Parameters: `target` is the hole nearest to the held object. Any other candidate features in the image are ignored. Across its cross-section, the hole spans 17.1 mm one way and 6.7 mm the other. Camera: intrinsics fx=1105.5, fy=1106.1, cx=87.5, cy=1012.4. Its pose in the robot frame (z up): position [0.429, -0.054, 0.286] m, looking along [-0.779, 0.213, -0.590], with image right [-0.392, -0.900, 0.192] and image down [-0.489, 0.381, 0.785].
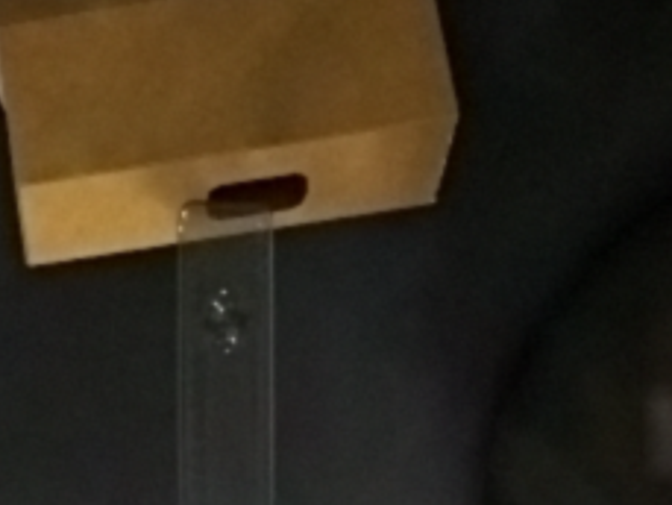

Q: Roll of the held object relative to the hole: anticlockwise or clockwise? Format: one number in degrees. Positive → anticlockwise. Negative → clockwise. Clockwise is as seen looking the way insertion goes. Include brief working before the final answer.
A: Across its leading end, its midline runs from (179, 208) to (270, 213)
Matched to the hole, that would run from (178, 213) to (271, 208)
So it's rolled about 7° clockwise
Answer: -7
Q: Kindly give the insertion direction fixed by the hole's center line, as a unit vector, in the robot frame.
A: [0.39, -0.23, -0.89]
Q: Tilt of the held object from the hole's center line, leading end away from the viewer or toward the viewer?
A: toward
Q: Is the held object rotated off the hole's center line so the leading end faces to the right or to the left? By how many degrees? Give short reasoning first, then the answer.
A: Leading end at (225, 210)
50 mm back along its center line: (231, 493)
If it were straight, that would be at (268, 477)
The difference has a component of 40.0 px to the left
At about 6.39 px/mm, that's 40.0 / 6.39 = 6.3 mm
Its tail end leans asin(6.3 / 50) = 7° that way, so its leading end points to the right
Answer: 7° right
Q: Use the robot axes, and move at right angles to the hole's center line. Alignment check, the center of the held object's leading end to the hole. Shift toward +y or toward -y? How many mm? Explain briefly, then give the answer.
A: Move to the right ≈ 5.4 mm, along [-0.10, -0.97, 0.21]
Move away from the viewer ≈ 1.0 mm, along [-0.92, 0.01, -0.40]
y: 5.4 × -0.97 + 1.0 × 0.01 = -5.2 mm
Answer: 5.2 mm -y
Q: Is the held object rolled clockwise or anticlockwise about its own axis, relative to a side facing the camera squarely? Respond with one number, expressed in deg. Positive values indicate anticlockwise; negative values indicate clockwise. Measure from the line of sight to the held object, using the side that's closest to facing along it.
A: -12
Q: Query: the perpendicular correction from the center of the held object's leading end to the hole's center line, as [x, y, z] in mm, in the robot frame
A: [-1.5, -5.2, 0.7]
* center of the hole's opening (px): (256, 197)
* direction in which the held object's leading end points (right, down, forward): [-0.01, -0.99, 0.10]
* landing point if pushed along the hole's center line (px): (224, 203)
